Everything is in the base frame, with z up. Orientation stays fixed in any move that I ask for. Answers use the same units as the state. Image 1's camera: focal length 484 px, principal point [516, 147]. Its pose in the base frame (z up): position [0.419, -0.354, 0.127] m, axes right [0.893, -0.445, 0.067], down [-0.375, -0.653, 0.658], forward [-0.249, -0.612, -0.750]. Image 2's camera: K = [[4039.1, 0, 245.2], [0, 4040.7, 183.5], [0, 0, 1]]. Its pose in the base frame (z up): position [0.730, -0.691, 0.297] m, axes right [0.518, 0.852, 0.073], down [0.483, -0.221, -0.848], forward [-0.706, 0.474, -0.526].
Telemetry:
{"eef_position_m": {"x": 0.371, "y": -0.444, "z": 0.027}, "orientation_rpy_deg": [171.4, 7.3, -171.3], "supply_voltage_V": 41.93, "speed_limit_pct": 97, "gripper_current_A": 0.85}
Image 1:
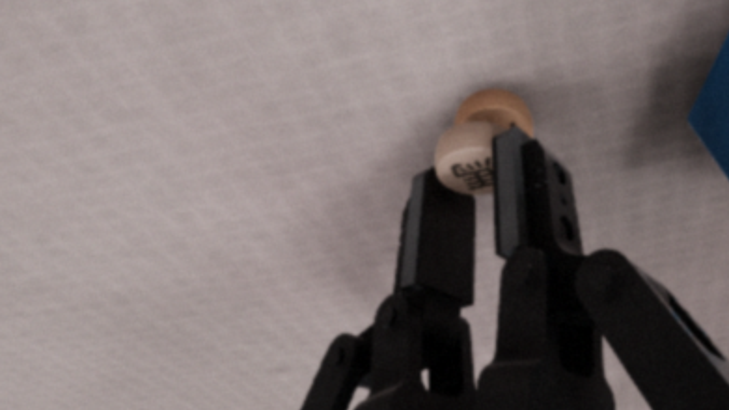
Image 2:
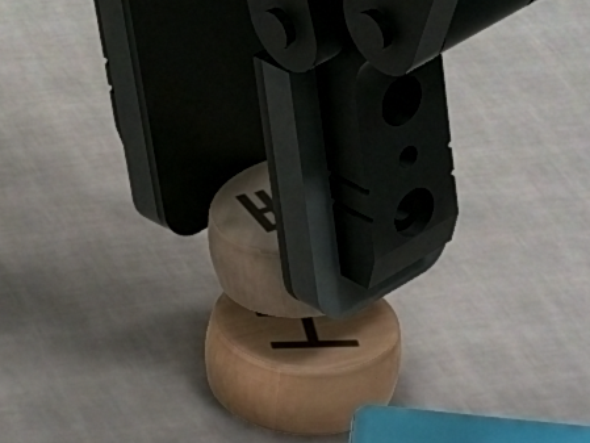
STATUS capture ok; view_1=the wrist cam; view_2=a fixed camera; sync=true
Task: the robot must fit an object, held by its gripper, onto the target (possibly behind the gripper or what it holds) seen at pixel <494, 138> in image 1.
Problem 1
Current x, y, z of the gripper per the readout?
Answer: {"x": 0.371, "y": -0.444, "z": 0.027}

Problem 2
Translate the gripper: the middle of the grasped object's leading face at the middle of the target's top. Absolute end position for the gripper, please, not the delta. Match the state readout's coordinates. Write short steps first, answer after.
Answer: Now at {"x": 0.371, "y": -0.444, "z": 0.027}
Move by {"x": 0.004, "y": -0.003, "z": -0.004}
x: 0.371 + 0.004 = 0.375
y: -0.444 - 0.003 = -0.447
z: 0.027 - 0.004 = 0.023
Answer: {"x": 0.375, "y": -0.447, "z": 0.023}
